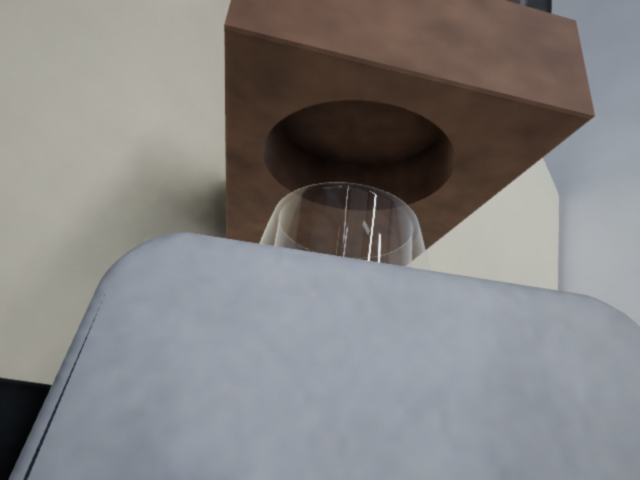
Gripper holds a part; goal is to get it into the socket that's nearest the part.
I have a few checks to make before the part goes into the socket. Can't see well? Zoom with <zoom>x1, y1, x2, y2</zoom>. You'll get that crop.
<zoom>230, 0, 540, 310</zoom>
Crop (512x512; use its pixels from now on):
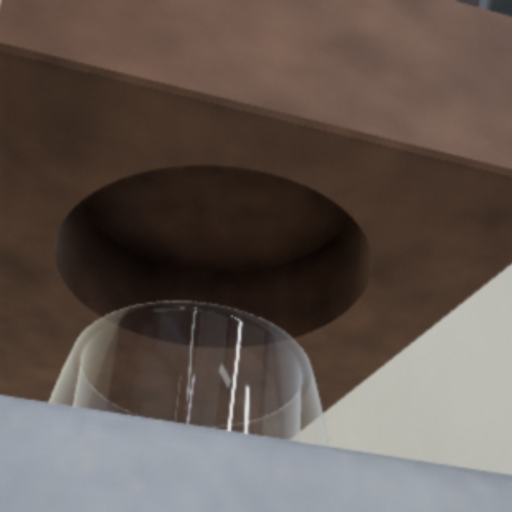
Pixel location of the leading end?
(190, 373)
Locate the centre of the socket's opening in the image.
(209, 275)
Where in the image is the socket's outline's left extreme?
(56, 264)
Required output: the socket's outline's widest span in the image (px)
317 px
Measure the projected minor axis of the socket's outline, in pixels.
181 px
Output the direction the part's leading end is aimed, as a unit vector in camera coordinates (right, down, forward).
[0.12, -0.86, 0.49]
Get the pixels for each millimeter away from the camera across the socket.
2.5
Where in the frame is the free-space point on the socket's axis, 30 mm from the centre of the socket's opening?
(199, 397)
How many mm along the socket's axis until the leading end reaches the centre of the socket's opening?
14.6 mm
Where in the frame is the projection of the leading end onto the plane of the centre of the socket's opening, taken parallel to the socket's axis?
(194, 320)
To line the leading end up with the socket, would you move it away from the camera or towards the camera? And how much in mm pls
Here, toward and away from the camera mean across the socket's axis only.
Towards, 20.8 mm
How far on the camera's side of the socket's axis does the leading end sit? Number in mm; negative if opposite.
-20.8
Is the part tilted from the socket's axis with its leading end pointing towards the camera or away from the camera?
Away
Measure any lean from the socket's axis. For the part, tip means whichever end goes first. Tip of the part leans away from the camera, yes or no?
Yes
